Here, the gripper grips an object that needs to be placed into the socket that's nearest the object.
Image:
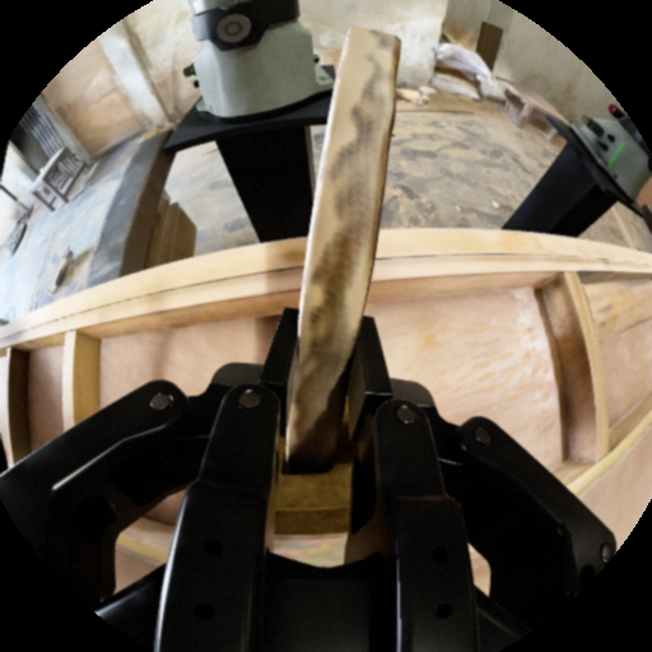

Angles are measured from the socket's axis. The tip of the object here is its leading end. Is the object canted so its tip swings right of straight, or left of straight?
Left
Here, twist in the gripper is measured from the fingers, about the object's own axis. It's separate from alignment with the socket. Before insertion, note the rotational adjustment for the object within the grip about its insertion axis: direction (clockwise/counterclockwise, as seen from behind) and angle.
Clockwise, 4°
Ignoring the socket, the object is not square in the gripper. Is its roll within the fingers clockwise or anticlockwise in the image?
Anticlockwise
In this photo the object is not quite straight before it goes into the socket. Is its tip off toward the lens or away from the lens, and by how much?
Away from the lens, 5°
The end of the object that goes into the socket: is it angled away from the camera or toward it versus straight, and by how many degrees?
Away from the camera, 5°
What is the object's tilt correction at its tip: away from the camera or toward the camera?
The tip needs 5° toward the camera.
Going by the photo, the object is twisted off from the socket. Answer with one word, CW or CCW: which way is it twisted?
CCW
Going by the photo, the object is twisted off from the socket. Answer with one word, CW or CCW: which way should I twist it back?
CW
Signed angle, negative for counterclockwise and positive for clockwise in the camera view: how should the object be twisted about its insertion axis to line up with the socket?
4°
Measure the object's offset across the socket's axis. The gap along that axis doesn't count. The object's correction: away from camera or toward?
Toward the camera.
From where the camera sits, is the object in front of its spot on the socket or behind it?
behind
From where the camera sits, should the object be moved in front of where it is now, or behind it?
in front
